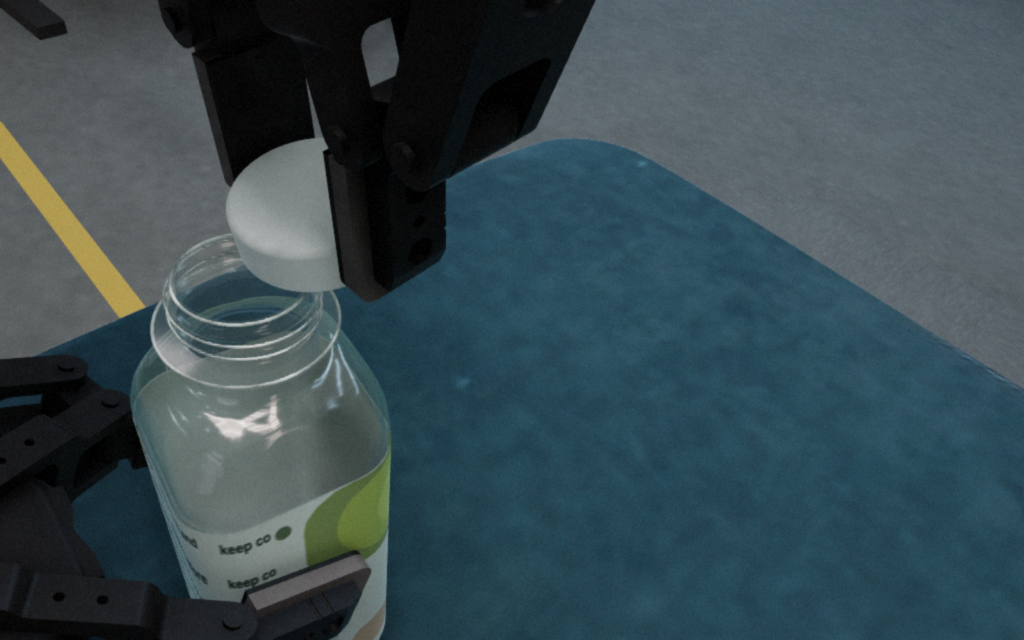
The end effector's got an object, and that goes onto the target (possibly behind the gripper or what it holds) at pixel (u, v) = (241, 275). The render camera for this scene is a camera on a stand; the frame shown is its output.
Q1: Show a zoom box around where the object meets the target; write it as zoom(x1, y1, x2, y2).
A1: zoom(0, 0, 550, 550)
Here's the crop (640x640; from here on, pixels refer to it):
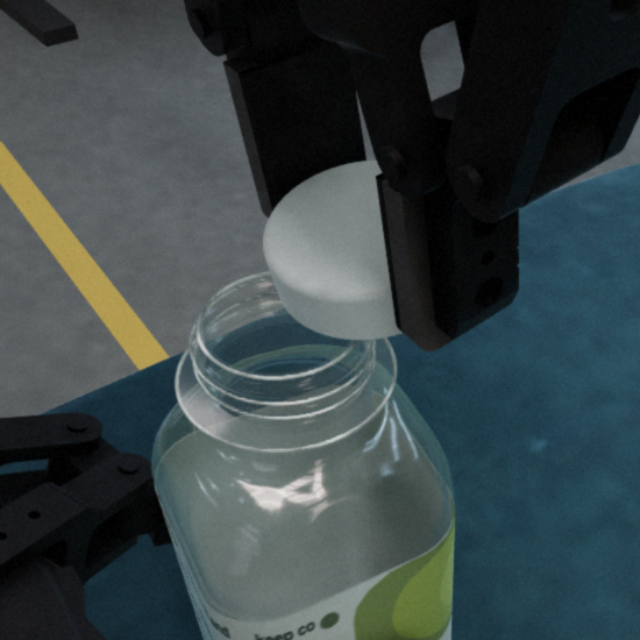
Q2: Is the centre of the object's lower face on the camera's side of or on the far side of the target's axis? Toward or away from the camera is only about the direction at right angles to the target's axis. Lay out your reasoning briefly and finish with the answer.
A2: Leading end at [376, 266], target at [281, 320]
Gap along the axis ≈ 8.7 mm
Pushed straight on, it lands at [377, 299]
Its miss has a component of 14.3 px away from the camera
Scale that way ≈ 3.27 px/mm
Offset = 14.3 / 3.27 = 4.4 mm
Answer: far side
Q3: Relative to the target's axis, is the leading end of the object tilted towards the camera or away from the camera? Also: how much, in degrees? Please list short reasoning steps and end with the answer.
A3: If it were straight, the object would be seen about 51° from end-on
It's seen about 46° from end-on
Its upper end leans 51 - 46 = 5° towards the camera, so its leading end points away from the camera
Answer: away, 5°
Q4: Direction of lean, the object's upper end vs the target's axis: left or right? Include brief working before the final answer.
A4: Leading end at [376, 266]
10 mm back along its center line: [365, 229]
If it were straight, that would be at [373, 225]
The difference has a component of 8.8 px left
At about 5.33 px/mm, that's 8.8 / 5.33 = 1.7 mm
Its upper end leans asin(1.7 / 10) = 10° that way, so its leading end points right
Answer: left
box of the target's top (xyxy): [195, 269, 365, 378]
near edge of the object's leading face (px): [387, 337]
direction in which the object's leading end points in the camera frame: [0.02, 0.62, 0.79]
